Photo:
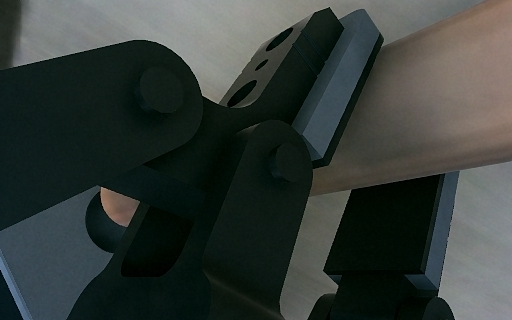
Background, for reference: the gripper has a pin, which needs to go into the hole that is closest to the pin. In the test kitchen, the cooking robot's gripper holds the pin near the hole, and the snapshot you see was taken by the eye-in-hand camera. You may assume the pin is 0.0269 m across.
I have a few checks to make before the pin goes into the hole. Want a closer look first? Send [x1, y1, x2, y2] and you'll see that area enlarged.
[0, 90, 210, 300]
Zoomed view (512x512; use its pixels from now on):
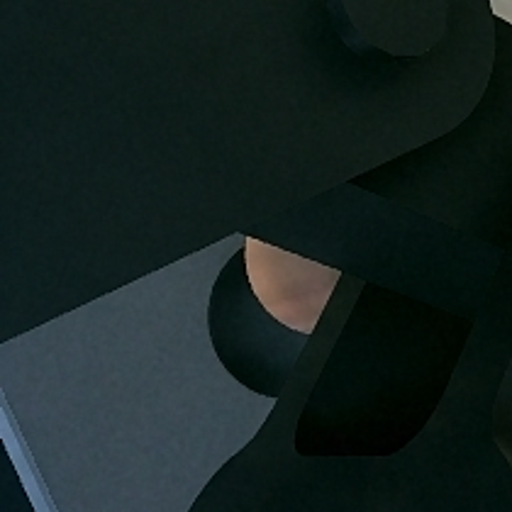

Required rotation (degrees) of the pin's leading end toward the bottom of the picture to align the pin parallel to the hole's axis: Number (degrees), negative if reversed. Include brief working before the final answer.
Leading end at (318, 257)
10 mm back along its center line: (344, 249)
If it were straight, that would be at (339, 250)
The difference has a component of 0.3 px toward the top of the picture
At about 6.05 px/mm, that's 0.3 / 6.05 = 0.0 mm
Its rear end leans asin(0.0 / 10) = 0° that way
=> 0

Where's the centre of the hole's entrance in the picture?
(295, 313)

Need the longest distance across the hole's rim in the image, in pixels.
171

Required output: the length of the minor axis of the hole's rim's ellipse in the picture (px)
166

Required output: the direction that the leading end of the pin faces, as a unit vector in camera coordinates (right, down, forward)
[-0.64, 0.19, 0.74]

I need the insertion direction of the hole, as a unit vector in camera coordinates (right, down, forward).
[-0.58, 0.17, 0.80]

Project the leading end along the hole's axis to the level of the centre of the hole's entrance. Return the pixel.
(291, 265)

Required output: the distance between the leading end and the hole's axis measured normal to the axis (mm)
8.7
